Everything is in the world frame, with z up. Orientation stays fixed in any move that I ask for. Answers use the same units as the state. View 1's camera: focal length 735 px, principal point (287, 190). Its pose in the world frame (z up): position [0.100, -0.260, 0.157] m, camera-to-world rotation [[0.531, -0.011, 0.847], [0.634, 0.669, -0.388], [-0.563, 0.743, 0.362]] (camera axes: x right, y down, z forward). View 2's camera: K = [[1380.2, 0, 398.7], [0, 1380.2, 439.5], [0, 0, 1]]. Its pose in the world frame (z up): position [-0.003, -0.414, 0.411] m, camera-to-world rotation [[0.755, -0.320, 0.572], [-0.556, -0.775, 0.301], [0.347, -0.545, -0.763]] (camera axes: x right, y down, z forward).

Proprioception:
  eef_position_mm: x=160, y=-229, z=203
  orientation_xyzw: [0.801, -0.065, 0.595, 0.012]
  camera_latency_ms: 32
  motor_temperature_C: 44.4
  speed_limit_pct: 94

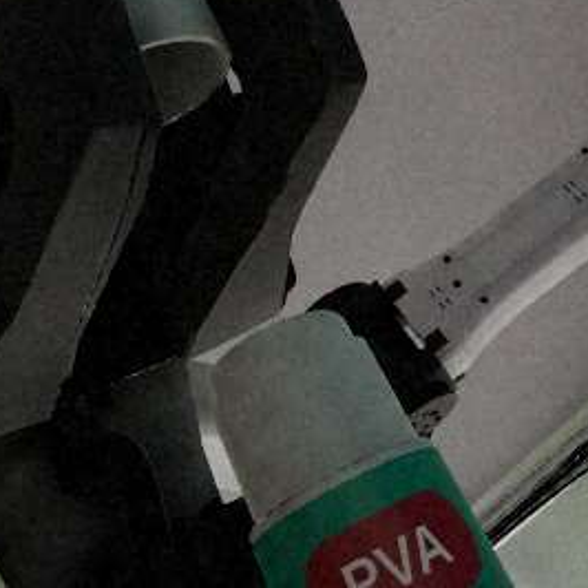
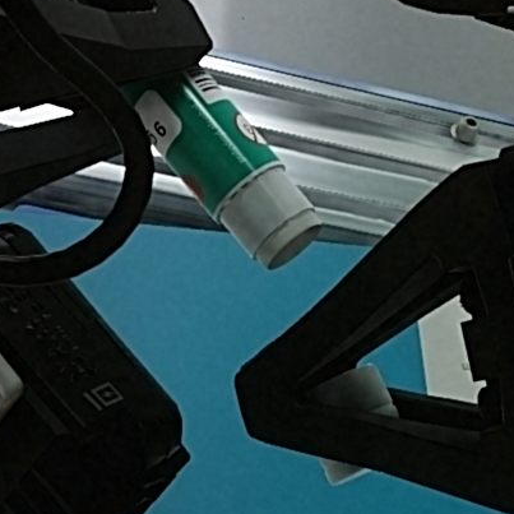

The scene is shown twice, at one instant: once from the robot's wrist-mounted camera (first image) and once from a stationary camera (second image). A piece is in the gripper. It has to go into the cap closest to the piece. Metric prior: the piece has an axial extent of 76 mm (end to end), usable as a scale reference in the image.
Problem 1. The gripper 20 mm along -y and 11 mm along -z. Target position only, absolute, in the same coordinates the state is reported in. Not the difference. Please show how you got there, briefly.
Now at x=160, y=-229, z=203
Move by x=0, y=-20, z=-11
x: 160 + 0 = 160
y: -229 - 20 = -249
z: 203 - 11 = 192
Answer: x=160, y=-249, z=192
